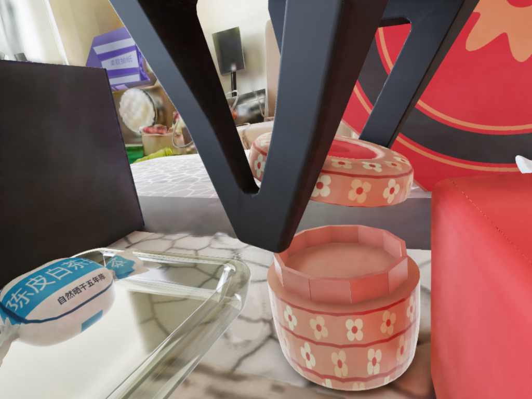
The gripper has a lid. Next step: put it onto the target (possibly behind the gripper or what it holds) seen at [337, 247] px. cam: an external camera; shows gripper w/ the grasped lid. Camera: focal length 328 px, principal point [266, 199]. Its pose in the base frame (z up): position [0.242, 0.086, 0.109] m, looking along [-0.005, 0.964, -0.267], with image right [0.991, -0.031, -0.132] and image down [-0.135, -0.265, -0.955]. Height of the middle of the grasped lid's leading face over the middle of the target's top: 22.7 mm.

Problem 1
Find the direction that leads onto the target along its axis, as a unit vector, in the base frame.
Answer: [0.00, 0.00, -1.00]
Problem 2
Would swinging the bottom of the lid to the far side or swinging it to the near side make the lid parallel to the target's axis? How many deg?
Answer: 3.7 degrees to the near side
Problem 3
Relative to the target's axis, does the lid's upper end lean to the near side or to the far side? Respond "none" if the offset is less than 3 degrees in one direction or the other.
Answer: near side
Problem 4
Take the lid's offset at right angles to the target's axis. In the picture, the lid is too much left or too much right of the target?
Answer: Too much left
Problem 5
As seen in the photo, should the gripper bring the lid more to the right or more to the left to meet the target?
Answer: It should bring it more to the right.
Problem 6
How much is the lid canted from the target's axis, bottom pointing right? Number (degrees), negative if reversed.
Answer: -15.2
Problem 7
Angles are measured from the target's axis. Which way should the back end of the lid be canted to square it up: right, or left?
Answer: It should be canted left.
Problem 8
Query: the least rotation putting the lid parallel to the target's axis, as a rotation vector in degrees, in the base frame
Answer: [-7, -14, 0]
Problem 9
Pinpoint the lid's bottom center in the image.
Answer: [326, 175]
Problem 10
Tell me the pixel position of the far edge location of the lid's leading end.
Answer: [326, 157]
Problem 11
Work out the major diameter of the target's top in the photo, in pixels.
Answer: 133
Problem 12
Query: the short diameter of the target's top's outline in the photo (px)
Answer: 57
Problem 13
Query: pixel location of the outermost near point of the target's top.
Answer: [341, 281]
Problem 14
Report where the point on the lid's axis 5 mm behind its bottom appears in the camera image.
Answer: [329, 158]
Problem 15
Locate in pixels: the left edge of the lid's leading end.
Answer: [249, 162]
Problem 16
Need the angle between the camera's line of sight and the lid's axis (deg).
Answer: 74.3
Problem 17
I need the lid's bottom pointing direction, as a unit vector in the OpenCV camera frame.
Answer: [-0.12, 0.92, 0.37]
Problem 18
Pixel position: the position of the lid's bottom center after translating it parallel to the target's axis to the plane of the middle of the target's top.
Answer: [332, 247]
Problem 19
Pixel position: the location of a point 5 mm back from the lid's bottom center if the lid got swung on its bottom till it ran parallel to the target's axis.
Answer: [324, 158]
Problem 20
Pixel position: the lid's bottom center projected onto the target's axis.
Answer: [331, 174]
